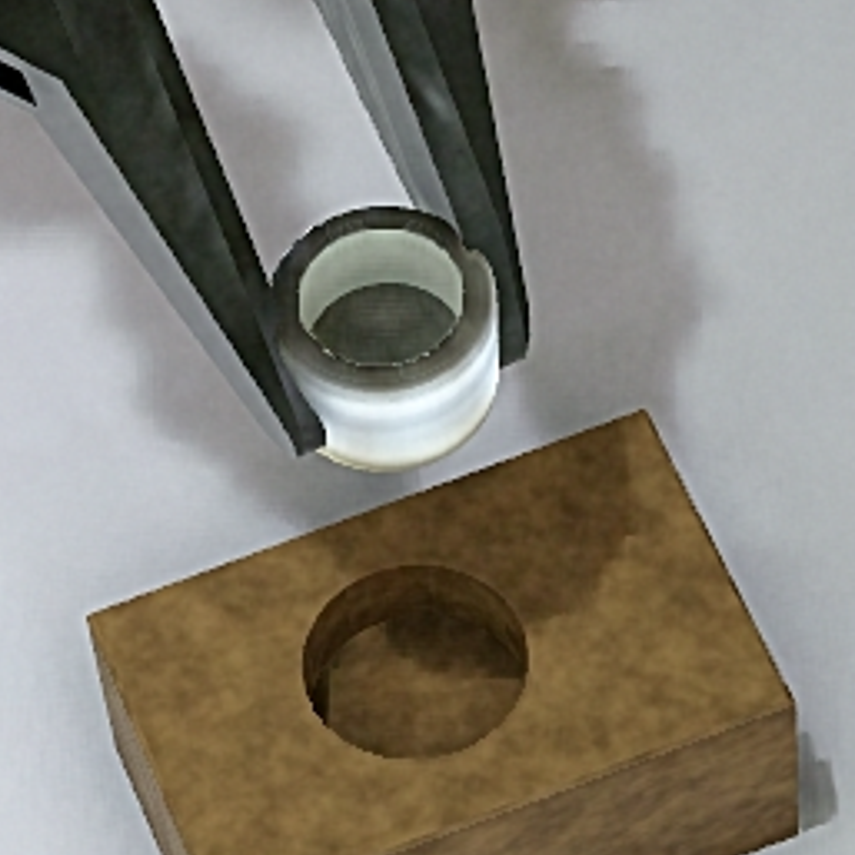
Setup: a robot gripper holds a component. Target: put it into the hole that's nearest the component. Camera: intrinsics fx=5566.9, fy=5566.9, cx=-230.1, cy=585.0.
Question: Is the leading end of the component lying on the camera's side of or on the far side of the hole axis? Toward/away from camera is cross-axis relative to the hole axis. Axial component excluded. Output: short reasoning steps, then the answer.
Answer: Lower end at (390, 391), hole at (414, 661)
Gap along the axis ≈ 26.7 mm
Pushed straight in, it lands at (415, 594)
Its miss has a component of 65.8 px away from the camera
Scale that way ≈ 12.12 px/mm
Offset = 65.8 / 12.12 = 5.4 mm
Answer: Far side
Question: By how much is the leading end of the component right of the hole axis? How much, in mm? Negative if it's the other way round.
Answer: 0.7
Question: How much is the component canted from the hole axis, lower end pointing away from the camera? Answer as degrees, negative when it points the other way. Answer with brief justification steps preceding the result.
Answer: If it were straight, the component would be seen about 33° from end-on
It's seen about 32° from end-on
Its rear end leans 33 - 32 = 1° towards the camera, so its lower end points away from the camera
Answer: 1
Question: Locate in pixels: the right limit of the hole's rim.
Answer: (528, 647)
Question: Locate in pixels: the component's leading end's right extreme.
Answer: (497, 378)
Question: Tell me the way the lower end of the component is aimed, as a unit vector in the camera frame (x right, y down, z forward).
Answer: [0.15, 0.51, 0.85]
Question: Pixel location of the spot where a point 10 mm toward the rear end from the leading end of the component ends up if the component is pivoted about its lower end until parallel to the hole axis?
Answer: (379, 309)
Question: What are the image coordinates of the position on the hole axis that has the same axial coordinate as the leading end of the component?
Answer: (388, 460)
